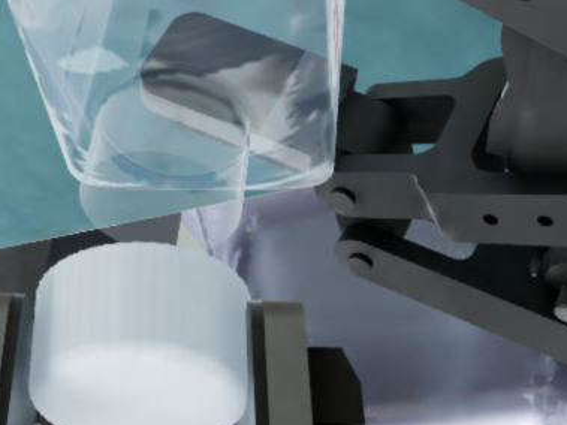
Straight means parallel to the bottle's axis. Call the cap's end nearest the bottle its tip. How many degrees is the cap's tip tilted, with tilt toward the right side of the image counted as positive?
-7°

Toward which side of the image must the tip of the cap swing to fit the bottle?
Right

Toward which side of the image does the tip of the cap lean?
Left
